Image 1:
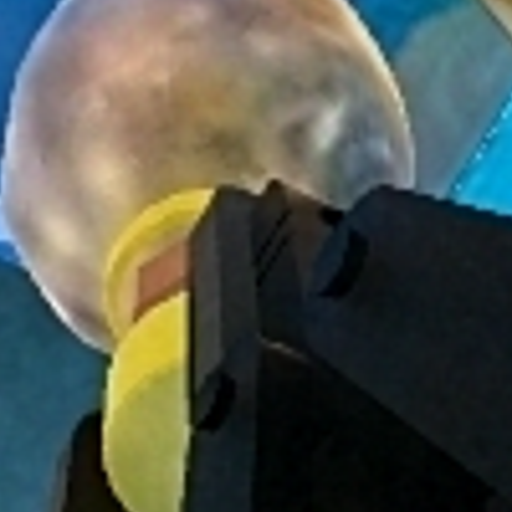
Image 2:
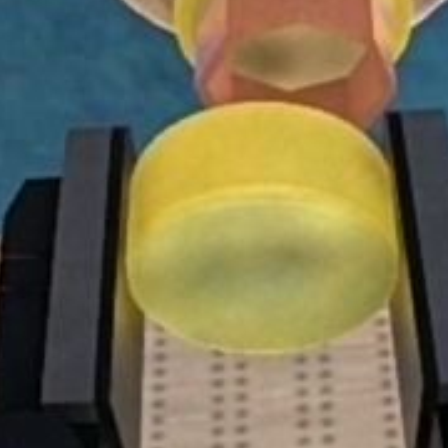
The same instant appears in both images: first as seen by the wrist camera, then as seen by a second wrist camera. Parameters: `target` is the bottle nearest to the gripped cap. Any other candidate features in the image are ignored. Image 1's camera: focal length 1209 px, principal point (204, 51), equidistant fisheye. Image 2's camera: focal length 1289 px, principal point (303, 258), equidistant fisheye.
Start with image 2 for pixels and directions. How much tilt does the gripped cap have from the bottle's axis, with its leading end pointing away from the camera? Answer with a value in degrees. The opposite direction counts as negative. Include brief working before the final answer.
Leading end at (261, 185)
10 mm back along its center line: (262, 256)
If it were straight, that would be at (261, 256)
The difference has a component of 0.2 px toward the camera
At about 5.56 px/mm, that's 0.2 / 5.56 = 0.0 mm
Its rear end leans asin(0.0 / 10) = 0° that way
Answer: 0
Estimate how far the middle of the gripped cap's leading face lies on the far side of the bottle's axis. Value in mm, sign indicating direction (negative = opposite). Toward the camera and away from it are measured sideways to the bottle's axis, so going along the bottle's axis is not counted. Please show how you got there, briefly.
Image 2: leading end at (261, 185), bottle at (296, 87)
Image 1: leading end at (234, 386), bottle at (217, 347)
Let g be the gap along the axis, d the offset away from image 2's camera, and s the offset to the right in image 2
s ≈ -4.3 mm
In image 2 it looks 10.9 mm out along the axis: 0.71 g + 0.7 d + 0.01 s = 10.9
In image 1 it looks 4.6 mm out along the axis: 0.55 g - 0.44 d + 0.71 s = 4.6
Solving: g = 14.6 mm, d = 0.8 mm
Answer: 0.8
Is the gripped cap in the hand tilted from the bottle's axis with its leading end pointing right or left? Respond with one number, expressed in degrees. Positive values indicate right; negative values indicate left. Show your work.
Leading end at (261, 185)
10 mm back along its center line: (262, 256)
If it were straight, that would be at (261, 256)
The difference has a component of 0.3 px right
At about 9.26 px/mm, that's 0.3 / 9.26 = 0.0 mm
Its rear end leans asin(0.0 / 10) = 0° that way
Answer: 0
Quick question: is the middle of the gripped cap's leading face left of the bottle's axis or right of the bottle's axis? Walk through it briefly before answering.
Leading end at (261, 185), bottle at (296, 87)
Gap along the axis ≈ 14.6 mm
Pushed straight on, it lands at (260, 93)
Its miss has a component of 36.2 px left
Scale that way ≈ 8.35 px/mm
Offset = 36.2 / 8.35 = 4.3 mm
Answer: Left
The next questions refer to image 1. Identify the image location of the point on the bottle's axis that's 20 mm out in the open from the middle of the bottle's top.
(224, 443)
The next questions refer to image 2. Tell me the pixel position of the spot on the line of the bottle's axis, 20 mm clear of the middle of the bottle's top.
(300, 218)
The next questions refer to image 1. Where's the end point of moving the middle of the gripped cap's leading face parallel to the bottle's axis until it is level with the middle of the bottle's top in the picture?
(228, 319)
